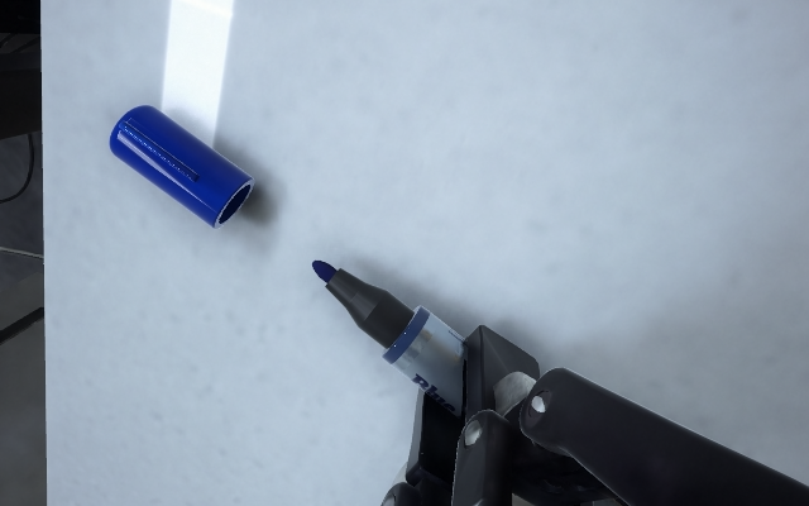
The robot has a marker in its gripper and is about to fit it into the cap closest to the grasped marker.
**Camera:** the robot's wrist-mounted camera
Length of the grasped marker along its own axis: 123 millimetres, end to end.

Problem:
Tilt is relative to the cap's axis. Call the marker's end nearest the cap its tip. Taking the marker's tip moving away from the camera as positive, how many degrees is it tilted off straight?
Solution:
4°
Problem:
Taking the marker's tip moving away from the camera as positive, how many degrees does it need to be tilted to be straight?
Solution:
-4°
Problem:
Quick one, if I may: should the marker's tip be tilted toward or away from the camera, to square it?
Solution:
Toward
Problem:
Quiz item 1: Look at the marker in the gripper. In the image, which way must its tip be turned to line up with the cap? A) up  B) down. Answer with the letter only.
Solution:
B
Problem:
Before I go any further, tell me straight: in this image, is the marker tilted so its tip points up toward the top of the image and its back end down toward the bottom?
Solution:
Yes
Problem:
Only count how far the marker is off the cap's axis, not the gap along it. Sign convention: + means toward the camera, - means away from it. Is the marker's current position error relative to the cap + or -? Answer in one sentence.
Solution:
The error is +.
